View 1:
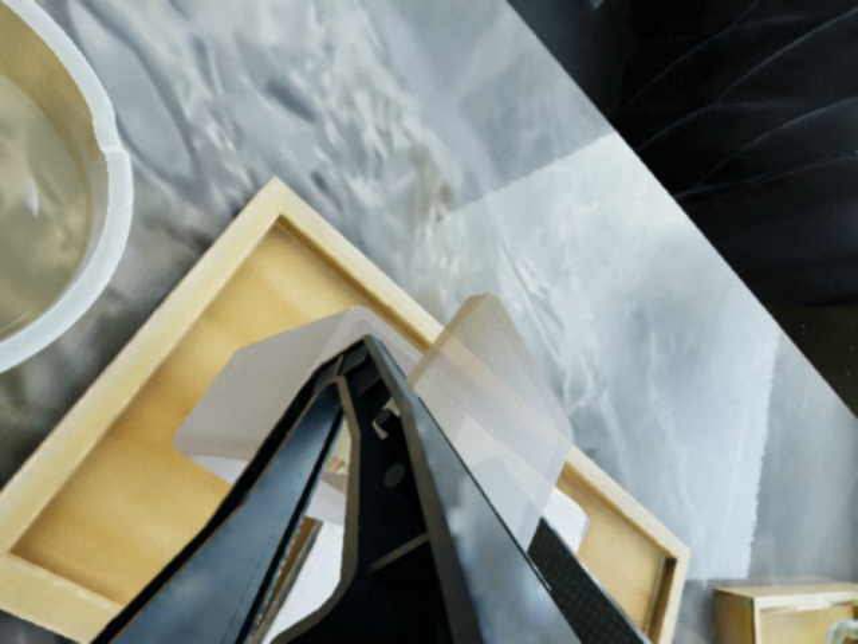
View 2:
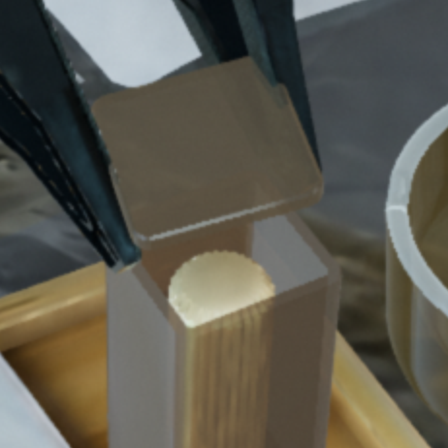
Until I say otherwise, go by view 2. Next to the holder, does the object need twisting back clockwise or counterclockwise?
counterclockwise
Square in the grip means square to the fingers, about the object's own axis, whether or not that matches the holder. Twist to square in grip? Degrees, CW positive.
-12°
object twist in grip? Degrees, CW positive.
+12°
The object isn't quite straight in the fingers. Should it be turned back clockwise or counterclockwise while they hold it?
It should be turned back counterclockwise, 12 degrees.
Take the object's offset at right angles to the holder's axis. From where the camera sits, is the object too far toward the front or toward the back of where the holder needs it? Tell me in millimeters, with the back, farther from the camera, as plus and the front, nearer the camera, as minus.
-1.9 mm
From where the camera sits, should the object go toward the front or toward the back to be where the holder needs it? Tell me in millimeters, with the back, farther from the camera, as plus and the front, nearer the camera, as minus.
+1.9 mm
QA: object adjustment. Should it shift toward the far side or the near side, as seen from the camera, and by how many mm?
Far side, 1.9 mm
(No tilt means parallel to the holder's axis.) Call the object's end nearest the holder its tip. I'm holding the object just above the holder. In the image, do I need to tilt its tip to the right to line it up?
No
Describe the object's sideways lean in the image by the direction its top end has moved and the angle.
Left, 5°
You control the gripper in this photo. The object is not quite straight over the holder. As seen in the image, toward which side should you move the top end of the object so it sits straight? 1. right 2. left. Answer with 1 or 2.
1
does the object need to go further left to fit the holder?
no
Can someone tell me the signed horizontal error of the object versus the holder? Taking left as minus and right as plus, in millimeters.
-4.0 mm
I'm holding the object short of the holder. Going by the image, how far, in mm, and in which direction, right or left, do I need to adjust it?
4.0 mm, right
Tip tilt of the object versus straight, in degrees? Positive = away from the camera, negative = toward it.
+9°
